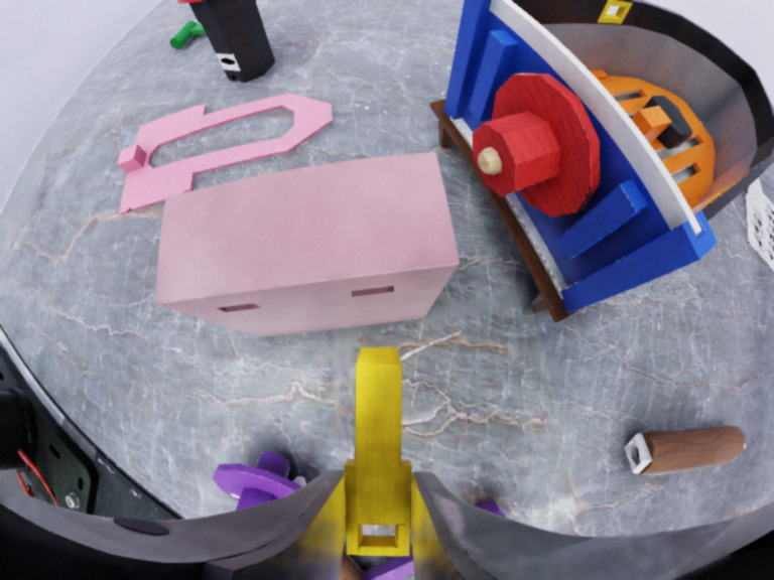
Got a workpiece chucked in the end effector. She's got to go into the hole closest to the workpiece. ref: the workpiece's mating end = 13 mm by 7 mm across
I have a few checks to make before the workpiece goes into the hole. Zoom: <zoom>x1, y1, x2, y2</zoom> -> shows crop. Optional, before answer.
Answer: <zoom>190, 250, 500, 560</zoom>
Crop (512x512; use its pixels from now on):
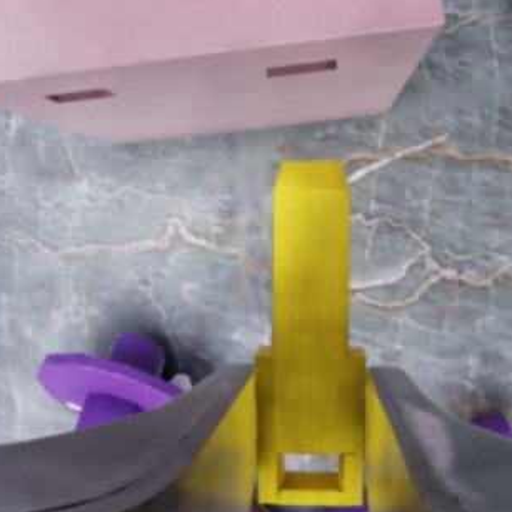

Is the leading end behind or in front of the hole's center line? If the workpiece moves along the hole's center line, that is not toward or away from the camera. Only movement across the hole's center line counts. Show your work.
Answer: Leading end at [312, 161], hole at [301, 68]
Gap along the axis ≈ 17.7 mm
Pushed straight in, it lands at [300, 64]
Its miss has a component of 5.0 px toward the viewer
Scale that way ≈ 1.29 px/mm
Offset = 5.0 / 1.29 = 3.9 mm
=> in front

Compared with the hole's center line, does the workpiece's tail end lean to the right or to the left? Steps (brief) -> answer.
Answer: Leading end at [312, 161]
50 mm back along its center line: [311, 430]
If it were straight, that would be at [347, 430]
The difference has a component of 36.5 px to the left
At about 5.6 px/mm, that's 36.5 / 5.6 = 6.5 mm
Its tail end leans asin(6.5 / 50) = 7° that way, so its leading end points to the right
=> left

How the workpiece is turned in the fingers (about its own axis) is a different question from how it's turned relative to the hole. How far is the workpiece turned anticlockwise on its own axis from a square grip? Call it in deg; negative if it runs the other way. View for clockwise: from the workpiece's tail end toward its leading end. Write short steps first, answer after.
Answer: Across its leading end, its midline runs from [281, 161] to [343, 161]
Square in the fingers, that would run from [281, 161] to [343, 161]
So it's rolled about 0°
=> 0

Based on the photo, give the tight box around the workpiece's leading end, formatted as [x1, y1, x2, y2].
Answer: [279, 160, 343, 162]

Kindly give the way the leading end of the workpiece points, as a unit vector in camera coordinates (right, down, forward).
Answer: [0.01, -0.98, 0.22]

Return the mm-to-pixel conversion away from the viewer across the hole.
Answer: 1.2
